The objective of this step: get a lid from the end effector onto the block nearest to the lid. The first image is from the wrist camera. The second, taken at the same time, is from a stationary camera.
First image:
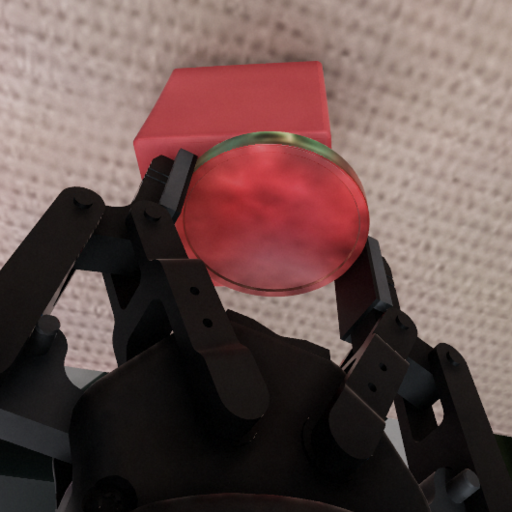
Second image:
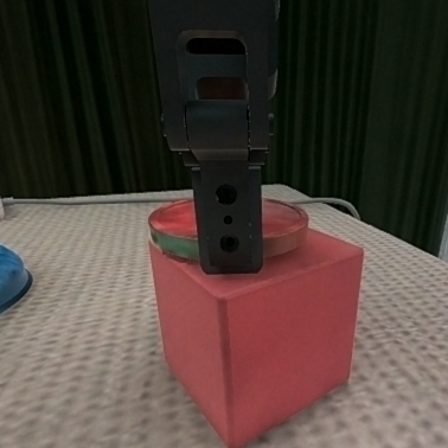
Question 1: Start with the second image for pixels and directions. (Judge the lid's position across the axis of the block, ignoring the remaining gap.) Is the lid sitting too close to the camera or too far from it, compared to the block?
Too far
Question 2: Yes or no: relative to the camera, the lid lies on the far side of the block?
Yes
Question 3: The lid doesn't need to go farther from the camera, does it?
No, it doesn't.
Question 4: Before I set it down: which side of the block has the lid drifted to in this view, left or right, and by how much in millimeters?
Left, 9.5 millimeters
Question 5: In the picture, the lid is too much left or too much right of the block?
Too much left
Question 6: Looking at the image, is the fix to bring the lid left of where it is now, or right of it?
The fix is to bring it right.
